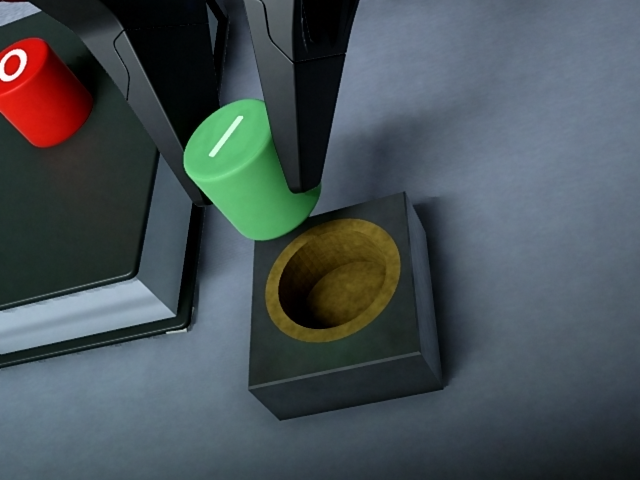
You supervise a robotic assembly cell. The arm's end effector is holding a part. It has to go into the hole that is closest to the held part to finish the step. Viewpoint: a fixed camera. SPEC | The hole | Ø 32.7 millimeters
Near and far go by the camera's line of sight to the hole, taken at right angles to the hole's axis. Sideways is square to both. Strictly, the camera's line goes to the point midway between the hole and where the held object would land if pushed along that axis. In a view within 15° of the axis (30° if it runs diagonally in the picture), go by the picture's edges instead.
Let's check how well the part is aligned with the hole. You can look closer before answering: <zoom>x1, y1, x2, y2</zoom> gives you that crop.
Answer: <zoom>180, 60, 510, 390</zoom>
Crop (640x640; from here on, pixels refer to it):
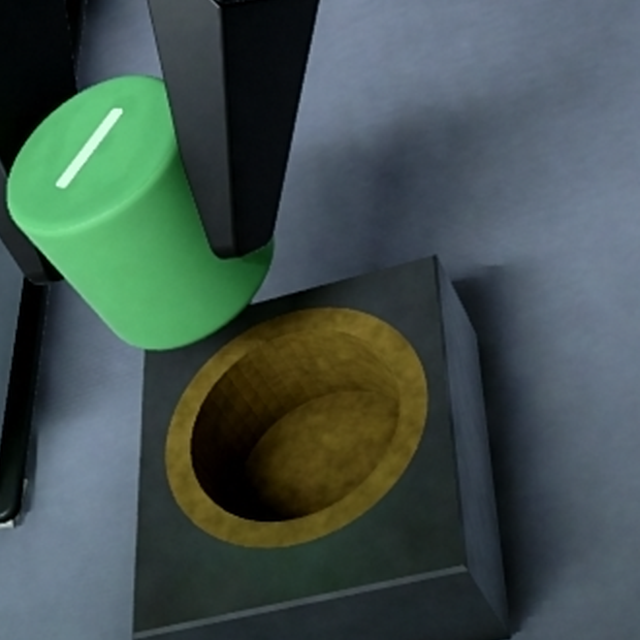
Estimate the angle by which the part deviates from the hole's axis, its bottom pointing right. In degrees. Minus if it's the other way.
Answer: 3
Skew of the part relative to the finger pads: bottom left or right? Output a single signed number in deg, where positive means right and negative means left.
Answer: 0
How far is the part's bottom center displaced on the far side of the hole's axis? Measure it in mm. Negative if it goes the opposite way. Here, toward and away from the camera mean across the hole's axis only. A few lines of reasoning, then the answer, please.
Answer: Bottom at [192, 275], hole at [293, 422]
Gap along the axis ≈ 15.1 mm
Pushed straight in, it lands at [233, 333]
Its miss has a component of 107.4 px to the far side
Scale that way ≈ 4.99 px/mm
Offset = 107.4 / 4.99 = 21.5 mm
Final answer: 21.5
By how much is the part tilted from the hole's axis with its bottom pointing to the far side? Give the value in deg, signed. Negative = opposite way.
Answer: -5
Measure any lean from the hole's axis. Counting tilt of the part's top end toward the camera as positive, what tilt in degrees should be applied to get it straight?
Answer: 5°
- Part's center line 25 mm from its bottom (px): [103, 164]
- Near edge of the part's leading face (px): [229, 327]
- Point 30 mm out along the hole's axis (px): [209, 302]
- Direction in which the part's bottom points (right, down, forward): [0.46, 0.57, 0.68]
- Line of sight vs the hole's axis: 40°
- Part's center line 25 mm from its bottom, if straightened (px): [116, 165]
